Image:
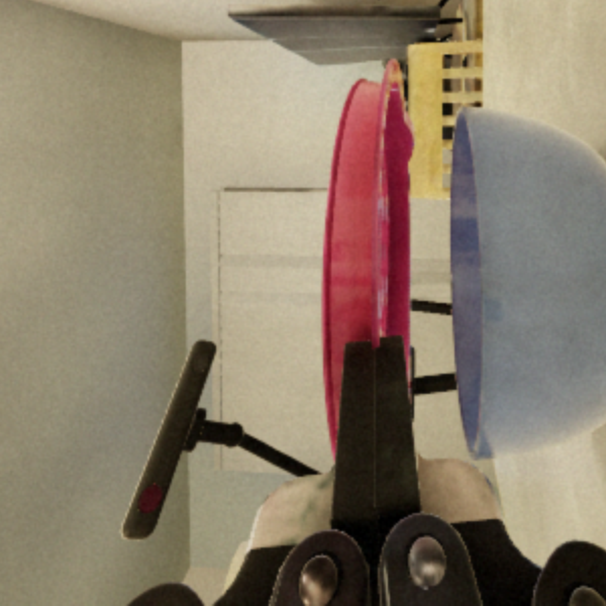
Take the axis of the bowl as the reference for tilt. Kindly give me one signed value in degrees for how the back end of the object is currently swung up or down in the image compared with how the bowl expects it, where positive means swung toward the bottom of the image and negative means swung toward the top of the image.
+1.7°

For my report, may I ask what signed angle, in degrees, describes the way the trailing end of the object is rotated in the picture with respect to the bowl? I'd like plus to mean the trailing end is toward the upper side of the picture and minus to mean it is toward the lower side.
-1.7°

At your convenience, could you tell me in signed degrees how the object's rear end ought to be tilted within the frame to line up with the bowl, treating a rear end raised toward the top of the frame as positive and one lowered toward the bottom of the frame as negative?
+1.7°

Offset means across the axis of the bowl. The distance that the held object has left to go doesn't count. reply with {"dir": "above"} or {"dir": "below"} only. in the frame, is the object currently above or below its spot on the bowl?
{"dir": "above"}

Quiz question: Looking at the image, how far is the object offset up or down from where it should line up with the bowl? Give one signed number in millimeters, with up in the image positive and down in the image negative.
+1.8 mm

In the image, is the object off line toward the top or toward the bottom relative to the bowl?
Toward the top
